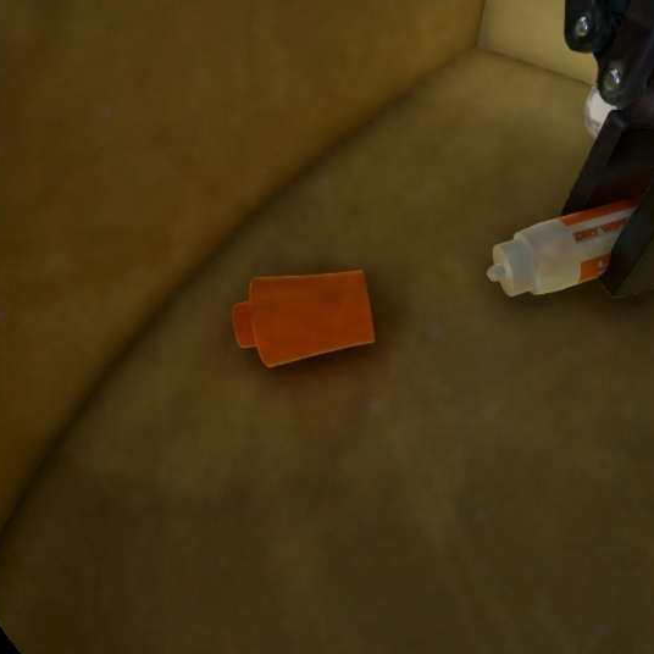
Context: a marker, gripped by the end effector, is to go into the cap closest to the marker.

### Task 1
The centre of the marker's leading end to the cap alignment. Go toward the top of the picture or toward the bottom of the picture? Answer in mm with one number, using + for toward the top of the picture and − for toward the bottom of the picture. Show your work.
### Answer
Leading end at (487, 275), cap at (367, 306)
Gap along the axis ≈ 28.5 mm
Pushed straight in, it lands at (365, 295)
Its miss has a component of 11.1 px toward the top of the picture
Scale that way ≈ 4.7 px/mm
Offset = 11.1 / 4.7 = 2.4 mm
Answer: -2.4
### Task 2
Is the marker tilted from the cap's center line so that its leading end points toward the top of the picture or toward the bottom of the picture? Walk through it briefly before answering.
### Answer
Leading end at (487, 275)
30 mm back along its center line: (596, 242)
If it were straight, that would be at (595, 257)
The difference has a component of 14.6 px toward the top of the picture
At about 3.86 px/mm, that's 14.6 / 3.86 = 3.8 mm
Its back end leans asin(3.8 / 30) = 7° that way, so its leading end points toward the bottom of the picture
Answer: Down
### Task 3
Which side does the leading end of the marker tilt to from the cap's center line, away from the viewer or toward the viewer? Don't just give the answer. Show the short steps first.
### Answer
Leading end at (487, 275)
30 mm back along its center line: (596, 242)
If it were straight, that would be at (595, 257)
The difference has a component of 5.4 px toward the viewer
At about 2.13 px/mm, that's 5.4 / 2.13 = 2.5 mm
Its back end leans asin(2.5 / 30) = 5° that way, so its leading end points away from the viewer
Answer: Away
